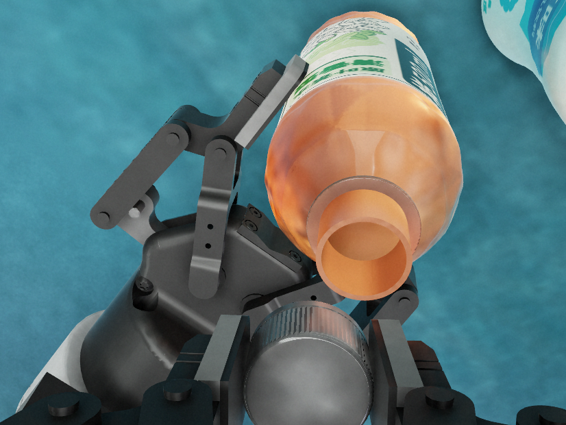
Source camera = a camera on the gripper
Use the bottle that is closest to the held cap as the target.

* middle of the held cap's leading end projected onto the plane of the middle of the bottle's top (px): [313, 316]
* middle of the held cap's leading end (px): [308, 356]
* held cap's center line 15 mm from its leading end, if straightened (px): [304, 399]
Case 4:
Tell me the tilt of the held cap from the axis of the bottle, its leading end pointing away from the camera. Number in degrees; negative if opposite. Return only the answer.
11
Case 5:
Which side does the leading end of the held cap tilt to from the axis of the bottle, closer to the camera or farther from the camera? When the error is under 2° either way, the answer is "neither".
farther
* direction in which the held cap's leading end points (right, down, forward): [0.02, -0.21, 0.98]
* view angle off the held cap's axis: 28°
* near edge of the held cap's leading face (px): [310, 300]
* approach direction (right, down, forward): [0.08, -0.38, 0.92]
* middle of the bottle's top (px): [363, 259]
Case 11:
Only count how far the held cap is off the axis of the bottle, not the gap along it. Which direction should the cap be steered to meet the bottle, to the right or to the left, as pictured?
It should be steered to the right.
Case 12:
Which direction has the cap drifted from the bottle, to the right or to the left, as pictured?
It has drifted to the left.
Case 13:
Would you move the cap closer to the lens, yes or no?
Yes
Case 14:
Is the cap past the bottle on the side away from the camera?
Yes
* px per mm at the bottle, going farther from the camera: 3.4
